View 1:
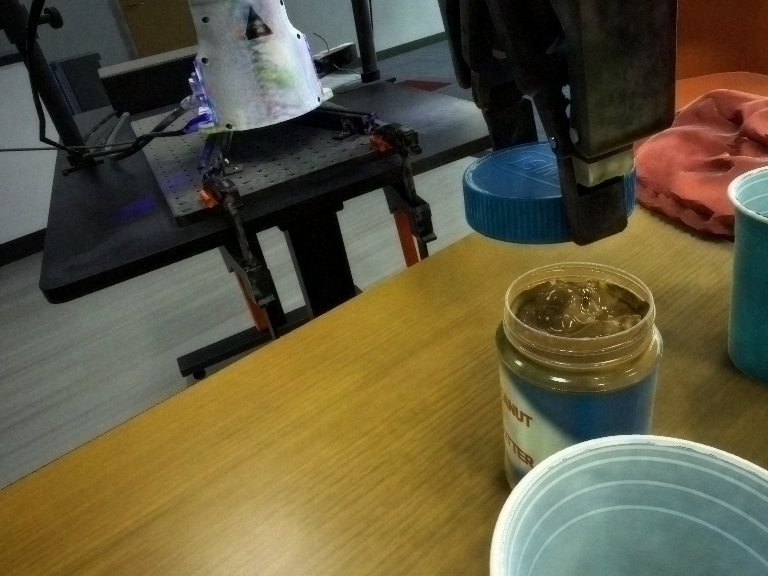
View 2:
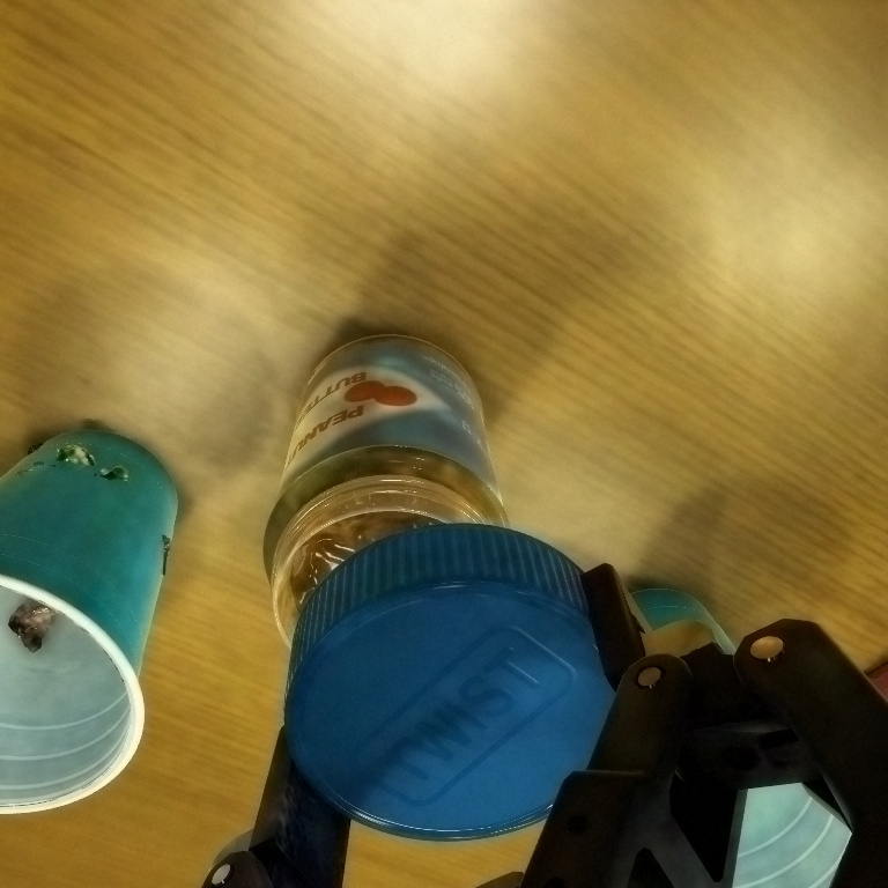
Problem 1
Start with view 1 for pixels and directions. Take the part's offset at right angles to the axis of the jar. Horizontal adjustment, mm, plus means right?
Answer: 13 mm
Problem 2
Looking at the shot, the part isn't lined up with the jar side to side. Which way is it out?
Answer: Left
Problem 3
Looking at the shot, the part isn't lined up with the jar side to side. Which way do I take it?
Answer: Right
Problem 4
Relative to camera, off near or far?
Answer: Far
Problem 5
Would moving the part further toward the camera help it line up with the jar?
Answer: Yes
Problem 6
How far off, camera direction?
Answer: 16 mm too far from the camera.
